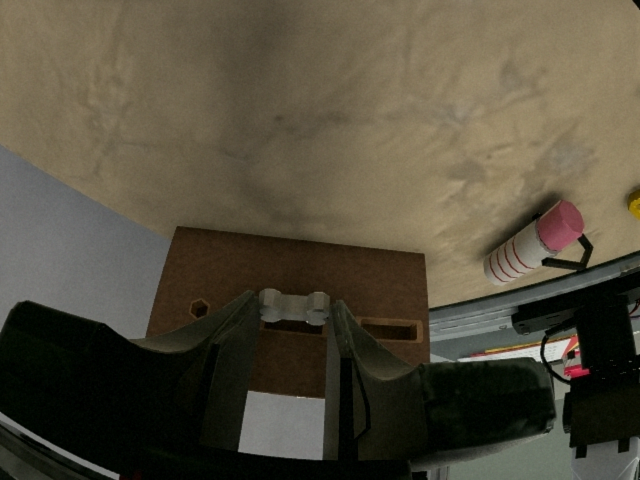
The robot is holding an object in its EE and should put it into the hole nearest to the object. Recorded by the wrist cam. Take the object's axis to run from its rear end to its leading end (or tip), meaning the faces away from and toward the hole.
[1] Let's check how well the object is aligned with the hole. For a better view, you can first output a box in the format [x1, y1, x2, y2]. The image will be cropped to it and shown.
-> [240, 250, 370, 380]
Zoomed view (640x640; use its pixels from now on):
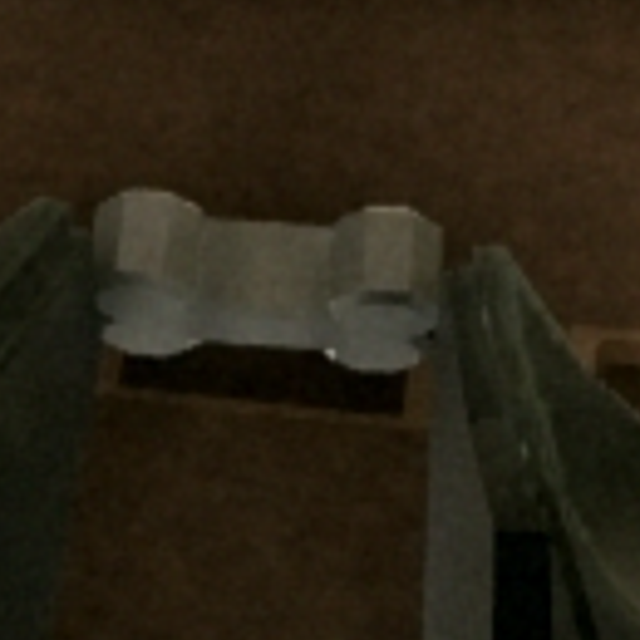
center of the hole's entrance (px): [264, 354]
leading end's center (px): [265, 321]
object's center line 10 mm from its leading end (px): [265, 277]
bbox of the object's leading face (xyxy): [113, 265, 412, 376]
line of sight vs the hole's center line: 14.3°
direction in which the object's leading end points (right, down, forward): [-0.08, 0.62, 0.78]
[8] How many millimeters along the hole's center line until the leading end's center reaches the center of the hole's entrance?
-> Can't tell exactly when looking along the axis: roughly 8 to 25 mm. A side view would settle it.
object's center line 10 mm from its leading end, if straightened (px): [266, 292]
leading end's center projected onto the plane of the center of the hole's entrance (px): [263, 357]
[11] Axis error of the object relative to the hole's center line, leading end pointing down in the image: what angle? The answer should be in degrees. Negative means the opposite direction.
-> +8.8
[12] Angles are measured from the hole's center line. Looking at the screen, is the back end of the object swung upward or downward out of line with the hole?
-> upward
